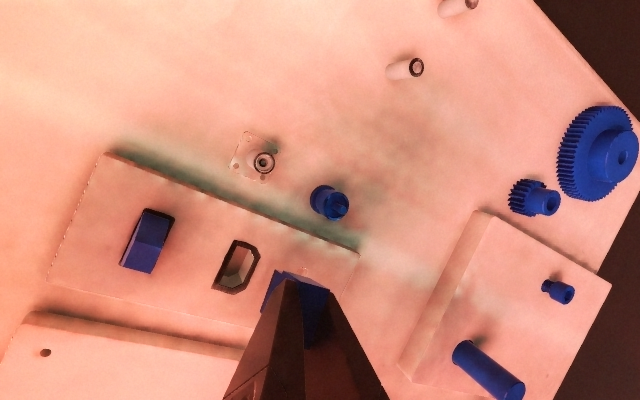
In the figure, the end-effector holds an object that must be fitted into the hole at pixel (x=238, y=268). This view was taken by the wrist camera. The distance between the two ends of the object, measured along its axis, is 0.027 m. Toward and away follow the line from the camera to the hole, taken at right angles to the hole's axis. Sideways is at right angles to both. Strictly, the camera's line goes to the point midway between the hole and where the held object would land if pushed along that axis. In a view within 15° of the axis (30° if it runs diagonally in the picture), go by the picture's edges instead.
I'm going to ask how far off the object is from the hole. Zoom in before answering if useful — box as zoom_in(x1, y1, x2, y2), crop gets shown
zoom_in(170, 230, 330, 390)
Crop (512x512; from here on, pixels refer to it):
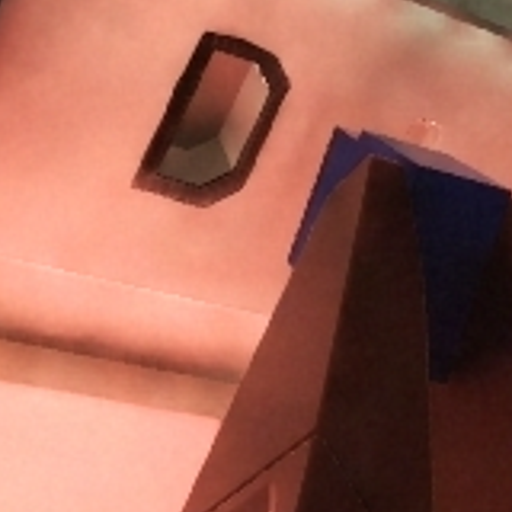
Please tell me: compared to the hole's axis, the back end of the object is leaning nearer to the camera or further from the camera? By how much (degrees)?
nearer, 7°
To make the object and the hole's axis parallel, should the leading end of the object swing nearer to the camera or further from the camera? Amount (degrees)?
nearer, 7°
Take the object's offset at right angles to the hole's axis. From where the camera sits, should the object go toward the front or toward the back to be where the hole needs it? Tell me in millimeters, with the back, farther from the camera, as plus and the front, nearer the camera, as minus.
-10.3 mm
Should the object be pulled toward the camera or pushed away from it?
pulled
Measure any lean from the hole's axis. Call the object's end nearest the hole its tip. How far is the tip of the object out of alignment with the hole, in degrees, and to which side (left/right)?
8 degrees, left
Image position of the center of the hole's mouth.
(219,123)
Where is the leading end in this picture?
(342,201)
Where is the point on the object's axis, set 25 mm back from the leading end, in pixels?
(425,269)
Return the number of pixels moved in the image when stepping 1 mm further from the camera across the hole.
6.8
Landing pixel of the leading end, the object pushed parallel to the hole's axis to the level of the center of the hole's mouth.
(311,149)
